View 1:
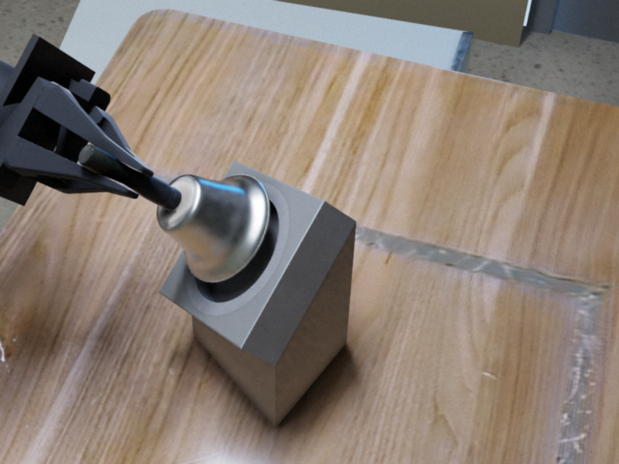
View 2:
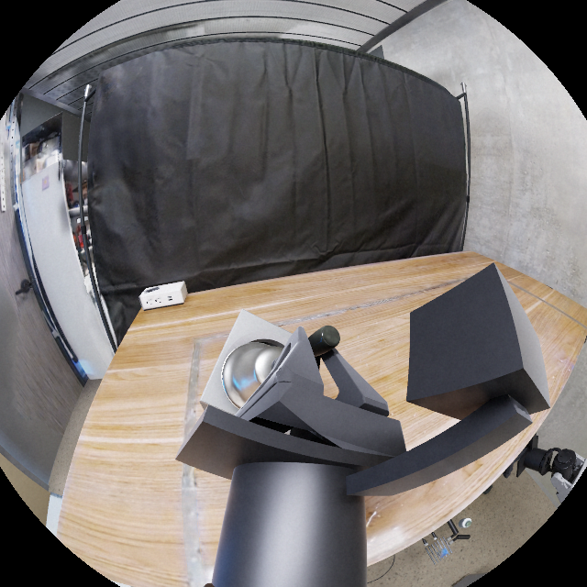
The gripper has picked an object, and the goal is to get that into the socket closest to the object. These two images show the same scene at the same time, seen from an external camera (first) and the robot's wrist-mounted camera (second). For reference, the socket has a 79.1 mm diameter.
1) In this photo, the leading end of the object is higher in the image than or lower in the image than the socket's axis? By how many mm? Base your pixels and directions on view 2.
lower, 0.6 mm
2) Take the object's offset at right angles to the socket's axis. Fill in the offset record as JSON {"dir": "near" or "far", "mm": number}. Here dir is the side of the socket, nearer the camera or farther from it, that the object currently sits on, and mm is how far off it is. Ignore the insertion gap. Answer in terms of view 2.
{"dir": "near", "mm": 13.1}
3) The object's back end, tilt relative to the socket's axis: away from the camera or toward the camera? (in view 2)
away
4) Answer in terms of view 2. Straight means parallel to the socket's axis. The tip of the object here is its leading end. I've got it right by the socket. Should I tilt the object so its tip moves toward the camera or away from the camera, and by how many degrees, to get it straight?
Tip away from the camera, 4.5°
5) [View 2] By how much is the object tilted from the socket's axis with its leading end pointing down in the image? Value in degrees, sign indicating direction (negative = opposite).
2.0
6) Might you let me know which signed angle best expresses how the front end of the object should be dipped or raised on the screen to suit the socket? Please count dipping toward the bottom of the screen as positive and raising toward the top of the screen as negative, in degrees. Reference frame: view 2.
-2.0°
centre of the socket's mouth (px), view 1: (235, 247)
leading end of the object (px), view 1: (227, 228)
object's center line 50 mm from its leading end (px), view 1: (174, 200)
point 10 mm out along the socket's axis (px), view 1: (225, 241)
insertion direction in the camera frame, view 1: [0.66, 0.41, 0.63]
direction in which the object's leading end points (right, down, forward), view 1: [0.63, 0.36, 0.69]
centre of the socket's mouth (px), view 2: (267, 374)
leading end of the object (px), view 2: (258, 378)
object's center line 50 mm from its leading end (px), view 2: (278, 367)
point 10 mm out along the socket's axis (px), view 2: (270, 372)
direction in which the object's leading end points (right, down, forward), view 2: [-0.45, 0.50, 0.74]
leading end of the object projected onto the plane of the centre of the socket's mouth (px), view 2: (257, 379)
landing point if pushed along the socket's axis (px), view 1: (234, 232)
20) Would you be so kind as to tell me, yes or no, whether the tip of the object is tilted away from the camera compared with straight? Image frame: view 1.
Yes
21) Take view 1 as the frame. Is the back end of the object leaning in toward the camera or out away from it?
toward
